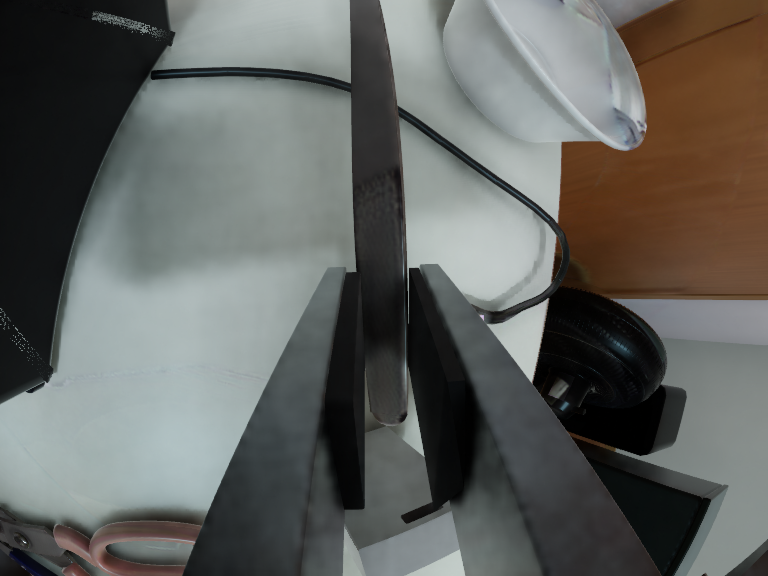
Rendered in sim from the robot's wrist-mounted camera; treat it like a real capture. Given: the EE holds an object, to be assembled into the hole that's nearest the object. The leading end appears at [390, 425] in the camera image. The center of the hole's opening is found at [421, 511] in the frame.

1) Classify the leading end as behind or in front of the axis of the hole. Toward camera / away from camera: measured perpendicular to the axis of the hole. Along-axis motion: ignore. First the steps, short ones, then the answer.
Leading end at [390, 425], hole at [421, 511]
Gap along the axis ≈ 28.7 mm
Pushed straight in, it lands at [404, 508]
Its miss has a component of 6.3 px away from the viewer
Scale that way ≈ 2.11 px/mm
Offset = 6.3 / 2.11 = 3.0 mm
Answer: Behind
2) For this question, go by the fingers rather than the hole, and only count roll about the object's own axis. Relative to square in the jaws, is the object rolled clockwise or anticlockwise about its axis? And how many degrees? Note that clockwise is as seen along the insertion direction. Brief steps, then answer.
Across its leading end, its midline runs from [377, 425] to [403, 426]
Square in the fingers, that would run from [377, 426] to [403, 424]
So it's rolled about 14° clockwise
Answer: Clockwise, 14°
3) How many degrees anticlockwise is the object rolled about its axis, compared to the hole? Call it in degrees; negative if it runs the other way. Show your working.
Across its leading end, its midline runs from [377, 425] to [403, 426]
Matched to the hole, that would run from [378, 429] to [402, 422]
So it's rolled about 37° clockwise
Answer: -37
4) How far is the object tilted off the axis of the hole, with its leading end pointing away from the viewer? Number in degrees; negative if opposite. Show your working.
If it were straight, the object would be seen about 64° from end-on
It's seen about 55° from end-on
Its back end leans 64 - 55 = 9° toward the viewer, so its leading end points away from the viewer
Answer: 9
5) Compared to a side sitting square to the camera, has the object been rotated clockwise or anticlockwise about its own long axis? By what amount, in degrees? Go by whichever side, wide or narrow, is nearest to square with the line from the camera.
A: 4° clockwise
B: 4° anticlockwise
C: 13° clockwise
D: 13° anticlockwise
C
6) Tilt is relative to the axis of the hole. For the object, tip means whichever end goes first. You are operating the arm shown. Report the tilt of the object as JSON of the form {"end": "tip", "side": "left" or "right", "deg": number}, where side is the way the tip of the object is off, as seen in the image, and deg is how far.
{"end": "tip", "side": "left", "deg": 4}
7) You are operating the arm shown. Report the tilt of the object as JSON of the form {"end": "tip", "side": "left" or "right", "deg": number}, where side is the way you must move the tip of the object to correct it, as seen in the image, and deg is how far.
{"end": "tip", "side": "right", "deg": 4}
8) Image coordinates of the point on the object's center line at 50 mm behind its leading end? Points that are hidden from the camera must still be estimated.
[377, 227]
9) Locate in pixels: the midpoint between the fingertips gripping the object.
[384, 317]
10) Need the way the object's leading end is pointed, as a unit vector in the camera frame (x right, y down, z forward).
[0.06, 0.98, 0.20]
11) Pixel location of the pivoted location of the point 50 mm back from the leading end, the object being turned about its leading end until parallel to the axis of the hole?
[360, 230]
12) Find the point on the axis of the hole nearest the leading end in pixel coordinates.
[410, 428]
